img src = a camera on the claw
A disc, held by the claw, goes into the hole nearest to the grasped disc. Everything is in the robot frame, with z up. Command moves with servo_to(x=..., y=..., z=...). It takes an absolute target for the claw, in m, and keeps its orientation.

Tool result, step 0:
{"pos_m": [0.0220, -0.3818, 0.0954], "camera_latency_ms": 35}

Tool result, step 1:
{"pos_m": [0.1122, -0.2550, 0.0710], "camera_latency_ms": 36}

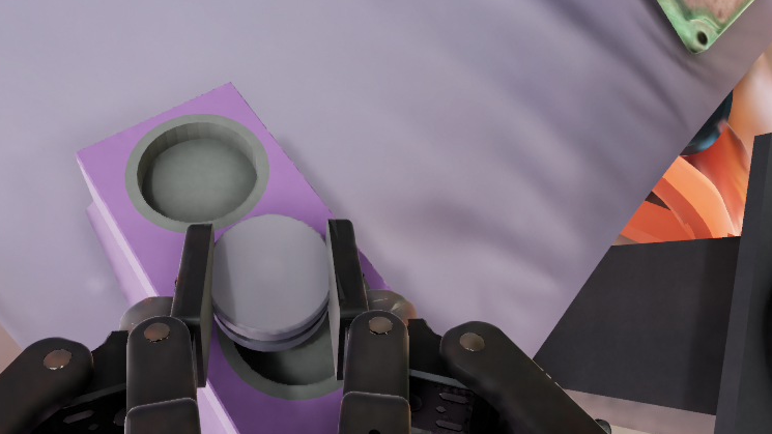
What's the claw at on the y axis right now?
-0.2550

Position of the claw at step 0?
[0.0220, -0.3818, 0.0954]

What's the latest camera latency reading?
36 ms

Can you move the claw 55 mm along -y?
servo_to(x=0.1122, y=-0.3100, z=0.0710)
